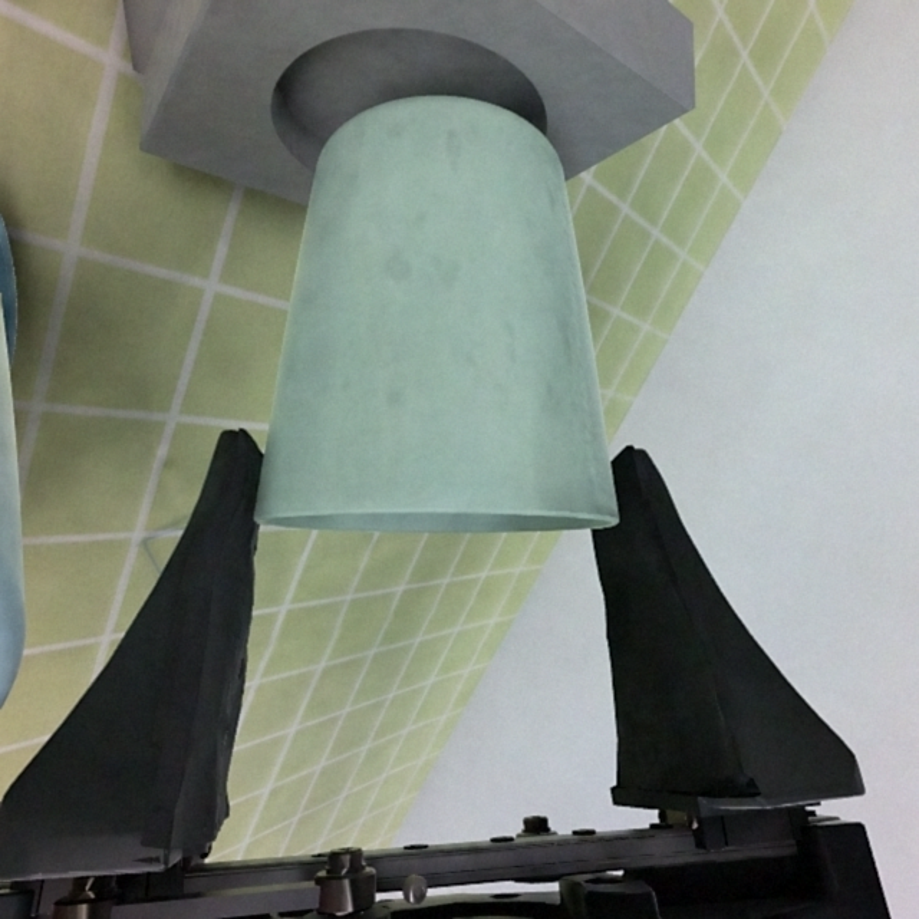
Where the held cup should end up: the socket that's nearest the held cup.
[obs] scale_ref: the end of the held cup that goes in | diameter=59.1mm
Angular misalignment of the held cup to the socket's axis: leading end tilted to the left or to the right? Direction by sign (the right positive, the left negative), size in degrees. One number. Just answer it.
0
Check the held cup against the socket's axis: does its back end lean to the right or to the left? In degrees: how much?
0°
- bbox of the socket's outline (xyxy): [270, 28, 547, 202]
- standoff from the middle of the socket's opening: 6.6 mm
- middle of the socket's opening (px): [411, 134]
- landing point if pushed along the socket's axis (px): [440, 148]
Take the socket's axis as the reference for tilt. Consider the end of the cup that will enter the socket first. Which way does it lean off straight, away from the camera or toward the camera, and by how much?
Away from the camera, 4°
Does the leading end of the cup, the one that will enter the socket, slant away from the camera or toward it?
away
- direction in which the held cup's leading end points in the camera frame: [0.00, -0.99, 0.16]
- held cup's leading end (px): [440, 175]
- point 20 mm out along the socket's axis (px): [409, 218]
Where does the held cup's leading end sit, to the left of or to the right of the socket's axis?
right
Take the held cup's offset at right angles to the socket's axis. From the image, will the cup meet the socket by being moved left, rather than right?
Yes
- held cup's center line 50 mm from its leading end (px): [439, 379]
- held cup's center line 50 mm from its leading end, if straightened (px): [437, 383]
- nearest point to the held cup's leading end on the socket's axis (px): [410, 161]
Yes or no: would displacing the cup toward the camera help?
Yes
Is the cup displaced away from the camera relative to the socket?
Yes
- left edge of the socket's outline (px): [274, 128]
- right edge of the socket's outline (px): [544, 140]
